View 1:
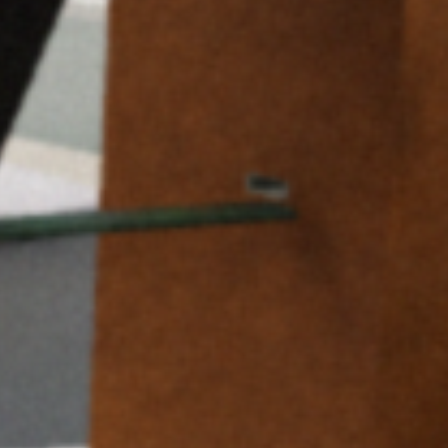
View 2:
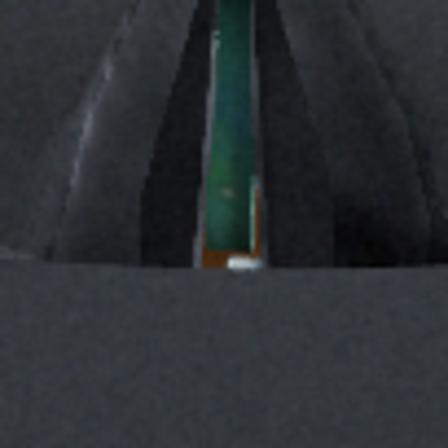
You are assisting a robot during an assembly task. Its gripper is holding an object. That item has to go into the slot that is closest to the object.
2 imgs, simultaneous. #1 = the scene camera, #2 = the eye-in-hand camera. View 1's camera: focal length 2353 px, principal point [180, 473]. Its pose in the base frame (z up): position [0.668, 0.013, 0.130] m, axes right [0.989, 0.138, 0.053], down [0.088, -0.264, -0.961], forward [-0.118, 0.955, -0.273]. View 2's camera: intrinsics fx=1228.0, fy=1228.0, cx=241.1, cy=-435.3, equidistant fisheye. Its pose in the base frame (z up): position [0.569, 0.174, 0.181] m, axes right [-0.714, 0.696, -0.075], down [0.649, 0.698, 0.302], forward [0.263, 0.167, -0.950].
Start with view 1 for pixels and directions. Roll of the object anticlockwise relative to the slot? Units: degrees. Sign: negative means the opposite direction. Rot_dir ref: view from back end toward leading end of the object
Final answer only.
-2

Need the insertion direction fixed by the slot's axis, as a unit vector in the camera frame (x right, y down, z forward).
[0.80, -0.12, 0.59]

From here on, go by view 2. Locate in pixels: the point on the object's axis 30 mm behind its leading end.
[232, 44]

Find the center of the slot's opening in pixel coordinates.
[257, 264]

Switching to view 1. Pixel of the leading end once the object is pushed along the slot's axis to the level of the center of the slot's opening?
[286, 209]

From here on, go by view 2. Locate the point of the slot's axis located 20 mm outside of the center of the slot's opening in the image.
[261, 137]

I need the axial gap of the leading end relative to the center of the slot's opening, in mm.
0.6 mm

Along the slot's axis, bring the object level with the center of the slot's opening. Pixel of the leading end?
[228, 250]

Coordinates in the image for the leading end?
[228, 247]

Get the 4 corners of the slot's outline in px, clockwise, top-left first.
[230, 257], [284, 260], [284, 272], [229, 268]

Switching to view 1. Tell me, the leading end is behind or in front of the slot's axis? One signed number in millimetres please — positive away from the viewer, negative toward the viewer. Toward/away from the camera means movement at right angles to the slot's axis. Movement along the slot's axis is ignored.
-2.7

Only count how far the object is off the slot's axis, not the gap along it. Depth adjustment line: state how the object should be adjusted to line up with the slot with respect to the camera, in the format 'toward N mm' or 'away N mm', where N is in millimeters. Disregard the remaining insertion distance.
away 2.7 mm

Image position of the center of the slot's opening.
[267, 186]

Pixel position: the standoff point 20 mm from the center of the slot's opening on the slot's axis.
[104, 197]

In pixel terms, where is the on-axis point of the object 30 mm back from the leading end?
[28, 226]

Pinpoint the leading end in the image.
[281, 209]

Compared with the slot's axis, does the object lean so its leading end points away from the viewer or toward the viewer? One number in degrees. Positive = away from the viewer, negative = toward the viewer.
0
